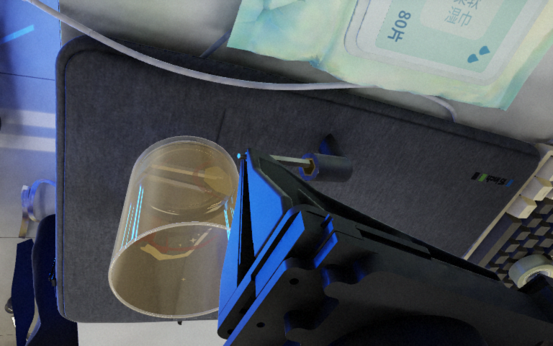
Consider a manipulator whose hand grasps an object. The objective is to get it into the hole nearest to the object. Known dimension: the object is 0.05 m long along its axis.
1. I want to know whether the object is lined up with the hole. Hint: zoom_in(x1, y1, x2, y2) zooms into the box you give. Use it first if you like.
zoom_in(260, 120, 360, 220)
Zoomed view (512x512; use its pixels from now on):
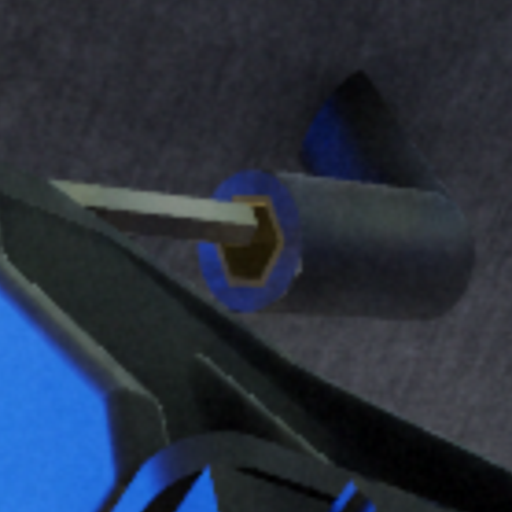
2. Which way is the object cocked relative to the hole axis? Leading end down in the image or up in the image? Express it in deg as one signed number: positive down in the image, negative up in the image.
0.7
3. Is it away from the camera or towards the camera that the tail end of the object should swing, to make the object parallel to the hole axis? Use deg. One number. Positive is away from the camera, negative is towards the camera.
-0.5
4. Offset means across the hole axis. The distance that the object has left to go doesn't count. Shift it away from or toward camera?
Away
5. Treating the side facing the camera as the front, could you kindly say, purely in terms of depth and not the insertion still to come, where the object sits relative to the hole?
In front of it
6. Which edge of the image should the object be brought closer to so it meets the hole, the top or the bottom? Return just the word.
bottom
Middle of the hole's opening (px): [248, 240]
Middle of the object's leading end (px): [241, 225]
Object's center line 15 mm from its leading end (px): [148, 214]
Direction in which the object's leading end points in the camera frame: [0.76, 0.06, 0.65]
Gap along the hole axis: 3.0 mm
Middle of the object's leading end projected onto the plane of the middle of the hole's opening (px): [259, 227]
